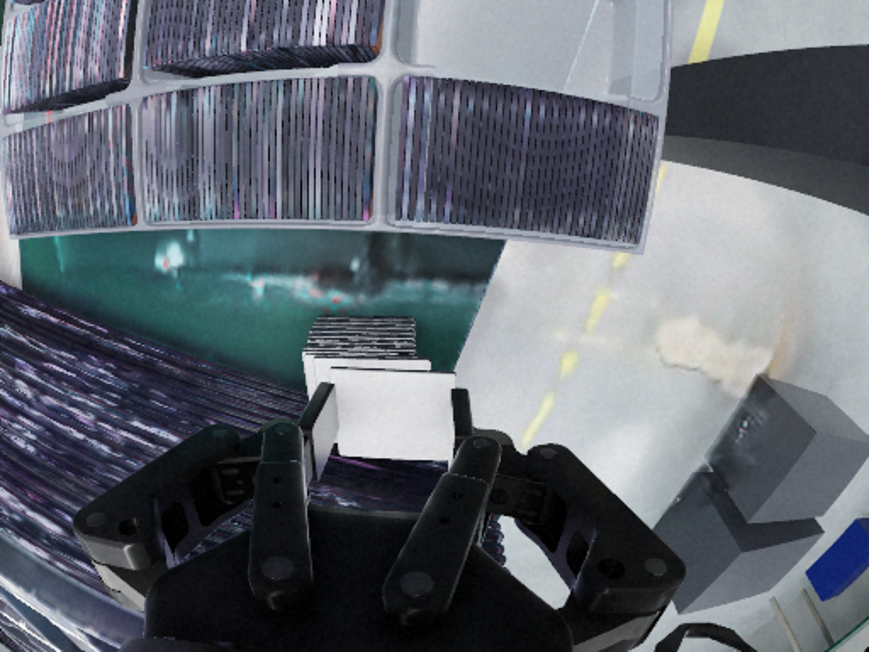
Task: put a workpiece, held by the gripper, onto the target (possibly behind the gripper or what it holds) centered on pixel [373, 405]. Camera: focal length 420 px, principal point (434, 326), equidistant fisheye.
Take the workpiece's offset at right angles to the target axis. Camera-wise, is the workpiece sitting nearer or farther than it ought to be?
nearer

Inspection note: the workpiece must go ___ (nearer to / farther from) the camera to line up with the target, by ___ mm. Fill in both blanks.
Farther from, 3.0 mm

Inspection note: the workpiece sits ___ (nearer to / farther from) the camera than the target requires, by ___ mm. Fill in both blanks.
Nearer to, 3.0 mm

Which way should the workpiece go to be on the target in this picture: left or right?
left
